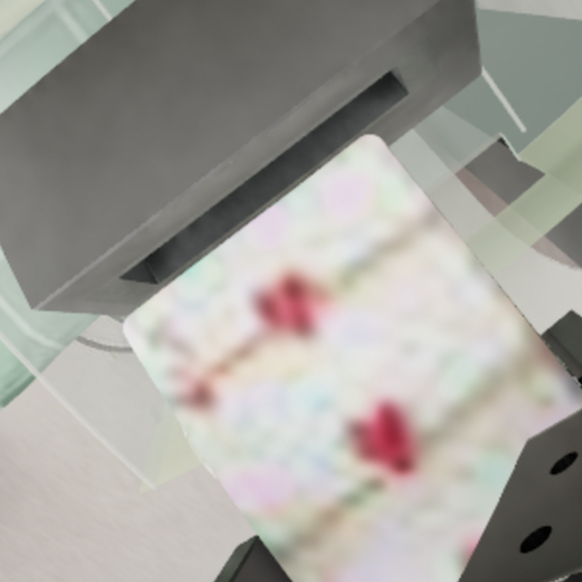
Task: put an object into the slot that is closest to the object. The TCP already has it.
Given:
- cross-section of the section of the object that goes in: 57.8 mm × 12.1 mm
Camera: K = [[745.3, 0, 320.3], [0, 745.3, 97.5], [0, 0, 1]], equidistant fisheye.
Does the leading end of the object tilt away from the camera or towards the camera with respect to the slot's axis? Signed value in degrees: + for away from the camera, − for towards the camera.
0

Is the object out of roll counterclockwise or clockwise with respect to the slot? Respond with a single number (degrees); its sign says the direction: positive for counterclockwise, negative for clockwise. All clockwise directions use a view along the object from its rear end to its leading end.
1

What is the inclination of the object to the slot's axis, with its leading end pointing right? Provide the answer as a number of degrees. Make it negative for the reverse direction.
-1

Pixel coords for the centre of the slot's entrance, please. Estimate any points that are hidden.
(267,184)

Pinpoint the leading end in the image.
(248,233)

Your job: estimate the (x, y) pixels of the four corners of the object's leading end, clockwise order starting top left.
(118,322), (365,127), (378,142), (148,322)

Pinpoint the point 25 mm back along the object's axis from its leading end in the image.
(329,347)

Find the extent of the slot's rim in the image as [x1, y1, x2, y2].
[117, 65, 409, 284]

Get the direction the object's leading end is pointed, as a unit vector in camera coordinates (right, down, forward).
[-0.58, -0.73, 0.36]

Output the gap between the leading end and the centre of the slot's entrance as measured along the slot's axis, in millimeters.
5.7

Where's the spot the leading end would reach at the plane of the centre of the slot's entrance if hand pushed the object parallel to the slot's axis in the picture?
(231,208)
